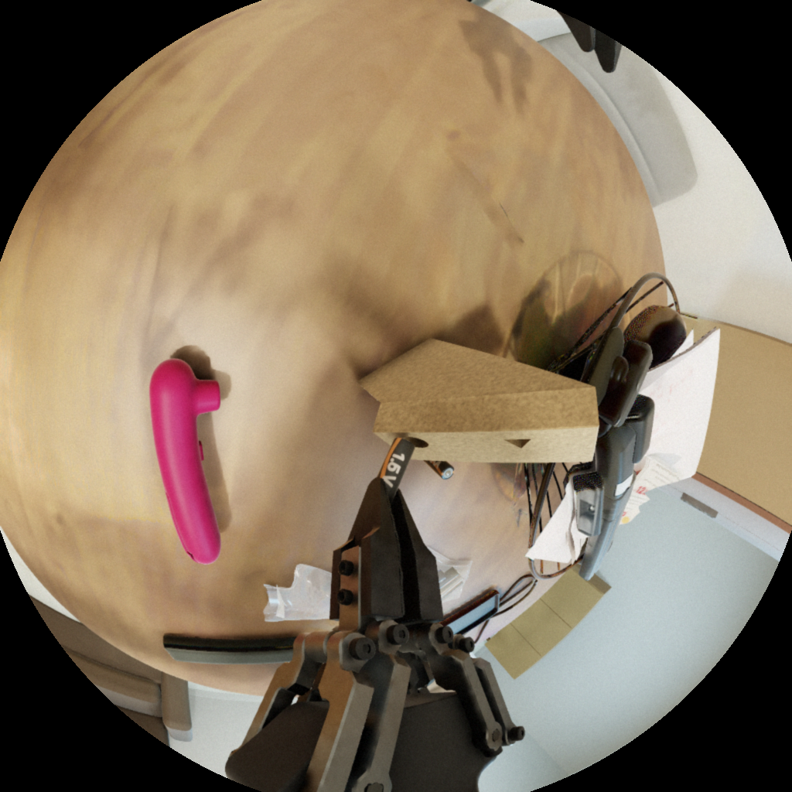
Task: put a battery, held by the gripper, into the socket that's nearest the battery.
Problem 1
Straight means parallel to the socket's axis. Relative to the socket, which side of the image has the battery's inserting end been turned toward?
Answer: Right
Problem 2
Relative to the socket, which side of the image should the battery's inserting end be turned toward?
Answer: Left
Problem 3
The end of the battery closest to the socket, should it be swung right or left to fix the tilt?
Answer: It should be swung left.
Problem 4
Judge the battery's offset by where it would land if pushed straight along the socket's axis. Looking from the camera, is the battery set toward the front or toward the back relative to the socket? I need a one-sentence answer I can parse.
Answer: It is set toward the front.
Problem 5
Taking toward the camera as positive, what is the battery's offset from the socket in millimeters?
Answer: 6 mm
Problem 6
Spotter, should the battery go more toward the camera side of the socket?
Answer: No
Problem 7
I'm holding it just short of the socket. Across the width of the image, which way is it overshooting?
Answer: To the left.
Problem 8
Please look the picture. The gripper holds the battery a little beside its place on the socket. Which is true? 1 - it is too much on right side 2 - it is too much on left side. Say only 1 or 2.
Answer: 2
